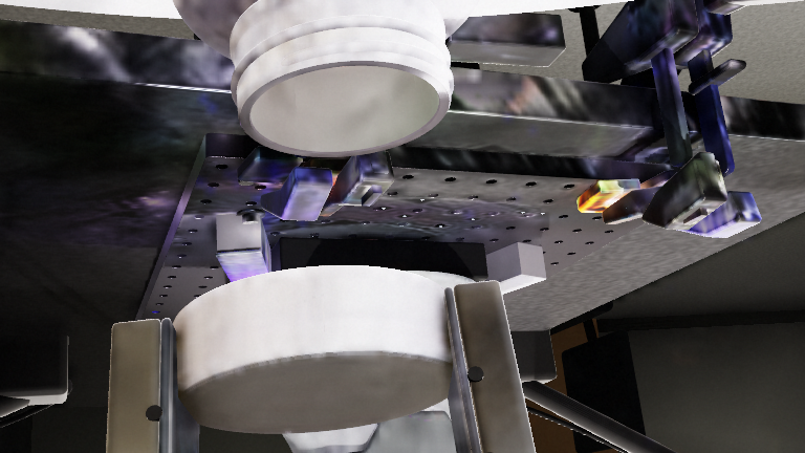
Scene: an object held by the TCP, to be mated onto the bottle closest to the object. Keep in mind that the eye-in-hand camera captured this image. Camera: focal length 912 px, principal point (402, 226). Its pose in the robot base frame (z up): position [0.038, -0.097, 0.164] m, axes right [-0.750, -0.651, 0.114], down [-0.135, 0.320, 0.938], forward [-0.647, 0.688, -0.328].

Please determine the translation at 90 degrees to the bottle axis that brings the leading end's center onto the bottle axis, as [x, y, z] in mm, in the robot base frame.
[-10.9, 1.7, 0.0]

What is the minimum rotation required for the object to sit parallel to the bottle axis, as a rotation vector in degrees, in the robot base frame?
[-5, -4, 0]

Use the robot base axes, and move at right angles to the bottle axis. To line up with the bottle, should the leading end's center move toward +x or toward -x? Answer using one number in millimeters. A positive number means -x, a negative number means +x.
10.9

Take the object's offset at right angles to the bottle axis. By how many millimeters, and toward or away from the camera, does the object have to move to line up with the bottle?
8.1 mm away from the camera.

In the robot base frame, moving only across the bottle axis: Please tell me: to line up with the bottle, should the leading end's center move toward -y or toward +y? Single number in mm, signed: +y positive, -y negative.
1.7

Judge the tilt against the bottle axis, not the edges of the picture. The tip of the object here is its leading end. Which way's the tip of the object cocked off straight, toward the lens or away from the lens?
Away

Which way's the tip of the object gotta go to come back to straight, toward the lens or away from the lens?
Toward

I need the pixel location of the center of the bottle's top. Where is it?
(345, 114)

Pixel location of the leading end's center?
(316, 321)

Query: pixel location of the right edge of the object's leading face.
(454, 308)

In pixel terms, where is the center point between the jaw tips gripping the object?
(315, 327)

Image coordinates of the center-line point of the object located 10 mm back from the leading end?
(321, 389)

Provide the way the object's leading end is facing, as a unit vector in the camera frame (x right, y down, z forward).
[-0.12, -0.89, 0.43]

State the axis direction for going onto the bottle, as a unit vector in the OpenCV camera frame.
[-0.11, -0.94, 0.33]

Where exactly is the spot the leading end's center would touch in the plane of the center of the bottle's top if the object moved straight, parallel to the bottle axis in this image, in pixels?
(296, 94)
